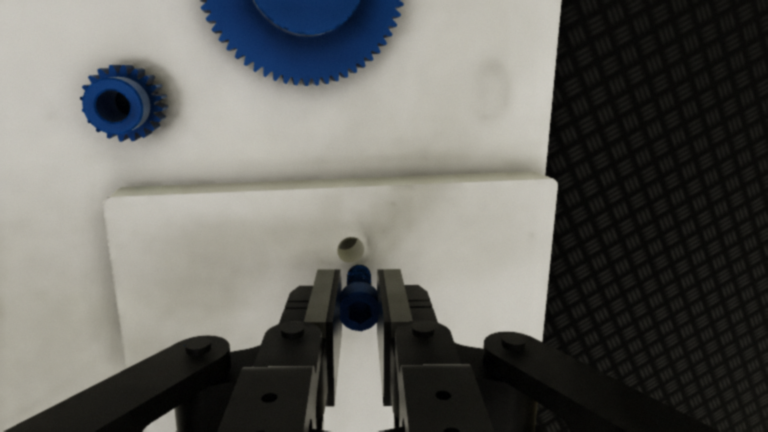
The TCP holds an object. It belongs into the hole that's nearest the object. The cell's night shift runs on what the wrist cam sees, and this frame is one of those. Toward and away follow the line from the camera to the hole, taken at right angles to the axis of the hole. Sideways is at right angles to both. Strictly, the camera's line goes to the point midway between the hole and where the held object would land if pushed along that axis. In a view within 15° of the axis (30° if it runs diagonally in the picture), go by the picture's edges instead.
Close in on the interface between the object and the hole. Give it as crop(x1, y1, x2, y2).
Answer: crop(310, 190, 420, 300)
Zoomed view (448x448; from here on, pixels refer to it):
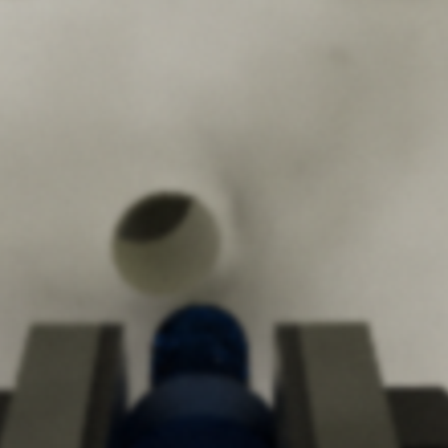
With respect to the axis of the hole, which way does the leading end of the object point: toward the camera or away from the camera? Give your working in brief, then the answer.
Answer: Leading end at (199, 346)
10 mm back along its center line: (200, 394)
If it were straight, that would be at (221, 394)
The difference has a component of 7.6 px toward the camera
At about 11.6 px/mm, that's 7.6 / 11.6 = 0.7 mm
Its rear end leans asin(0.7 / 10) = 4° that way, so its leading end points away from the camera
Final answer: away
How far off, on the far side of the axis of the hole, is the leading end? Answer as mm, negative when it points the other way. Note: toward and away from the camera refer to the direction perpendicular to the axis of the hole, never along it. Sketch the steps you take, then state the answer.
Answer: Leading end at (199, 346), hole at (166, 244)
Gap along the axis ≈ 3.7 mm
Pushed straight in, it lands at (191, 329)
Its miss has a component of 87.7 px away from the camera
Scale that way ≈ 11.05 px/mm
Offset = 87.7 / 11.05 = 7.9 mm
Final answer: 7.9
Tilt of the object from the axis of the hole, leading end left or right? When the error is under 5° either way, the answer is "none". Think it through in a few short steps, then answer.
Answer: Leading end at (199, 346)
10 mm back along its center line: (200, 394)
If it were straight, that would be at (221, 394)
The difference has a component of 19.8 px left
At about 12.85 px/mm, that's 19.8 / 12.85 = 1.5 mm
Its rear end leans asin(1.5 / 10) = 9° that way, so its leading end points right
Final answer: right
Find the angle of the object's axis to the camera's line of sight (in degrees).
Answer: 22
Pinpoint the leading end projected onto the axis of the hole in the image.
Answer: (173, 259)
